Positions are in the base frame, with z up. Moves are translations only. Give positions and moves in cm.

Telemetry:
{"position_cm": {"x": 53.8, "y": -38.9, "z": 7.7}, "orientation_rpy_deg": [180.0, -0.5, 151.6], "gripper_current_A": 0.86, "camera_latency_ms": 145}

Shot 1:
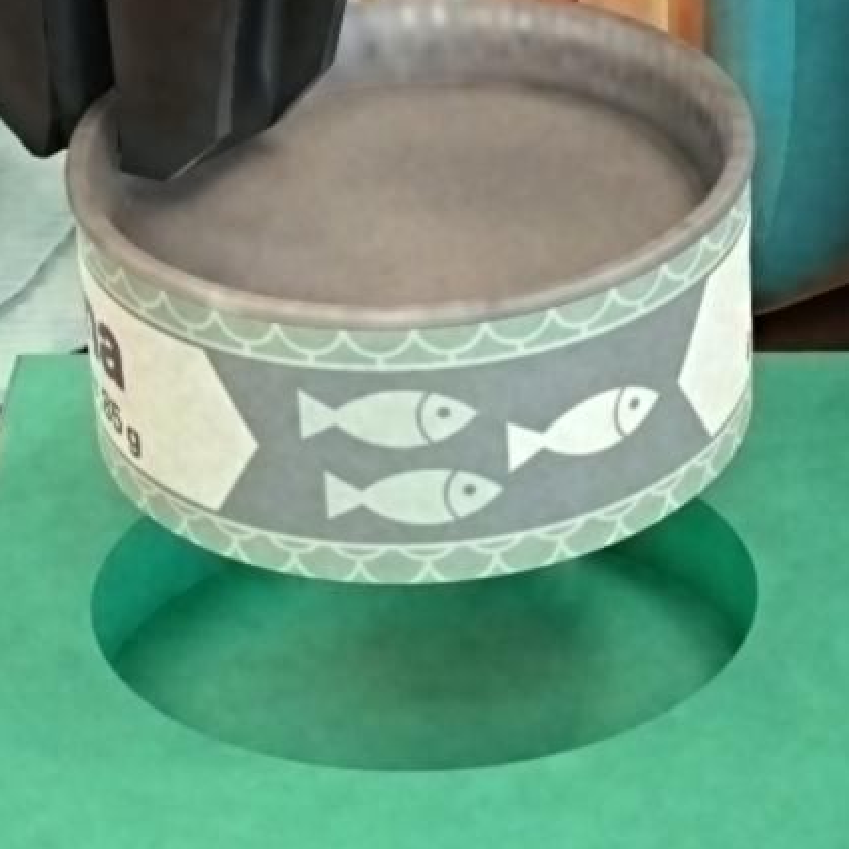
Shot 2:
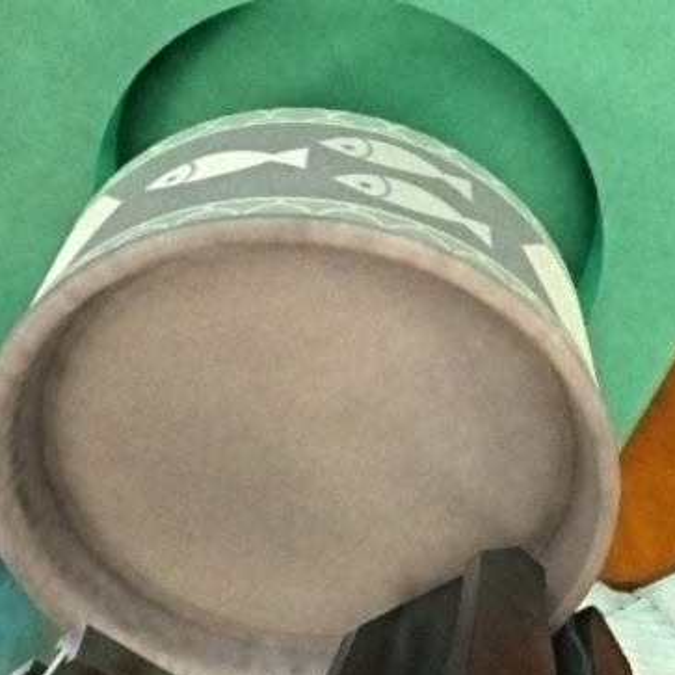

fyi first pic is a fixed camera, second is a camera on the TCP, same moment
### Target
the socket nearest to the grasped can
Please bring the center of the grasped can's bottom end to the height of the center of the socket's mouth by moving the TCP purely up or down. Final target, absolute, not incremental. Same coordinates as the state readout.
{"x": 53.8, "y": -38.9, "z": 5.9}
